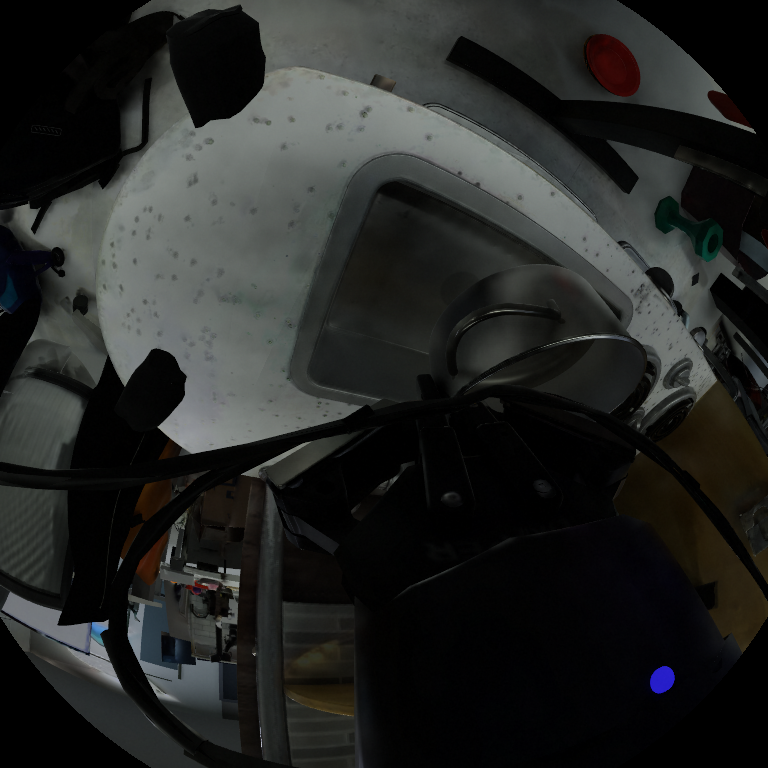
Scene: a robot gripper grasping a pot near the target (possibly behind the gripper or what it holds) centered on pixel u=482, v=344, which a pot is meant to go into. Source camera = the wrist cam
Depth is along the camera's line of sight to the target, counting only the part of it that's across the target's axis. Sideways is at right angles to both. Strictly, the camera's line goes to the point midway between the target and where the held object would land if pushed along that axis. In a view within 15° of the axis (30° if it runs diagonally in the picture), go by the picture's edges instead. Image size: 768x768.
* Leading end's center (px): [513, 329]
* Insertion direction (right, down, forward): [-0.08, -0.71, 0.69]
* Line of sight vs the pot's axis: 53 deg
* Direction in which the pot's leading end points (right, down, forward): [-0.08, -0.83, 0.55]
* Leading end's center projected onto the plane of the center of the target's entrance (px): [504, 315]
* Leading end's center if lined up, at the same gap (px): [490, 359]
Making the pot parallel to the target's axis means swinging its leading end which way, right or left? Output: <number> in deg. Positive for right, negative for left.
-6
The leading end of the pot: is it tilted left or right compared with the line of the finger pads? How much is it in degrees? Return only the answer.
2 deg left
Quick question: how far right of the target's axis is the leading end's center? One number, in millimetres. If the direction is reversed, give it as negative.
24.4
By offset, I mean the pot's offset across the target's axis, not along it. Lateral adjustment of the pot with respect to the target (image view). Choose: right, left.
Left
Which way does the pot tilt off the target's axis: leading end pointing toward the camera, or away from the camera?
Toward
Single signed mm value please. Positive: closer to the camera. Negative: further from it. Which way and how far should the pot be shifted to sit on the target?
-14.4
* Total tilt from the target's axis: 11 deg
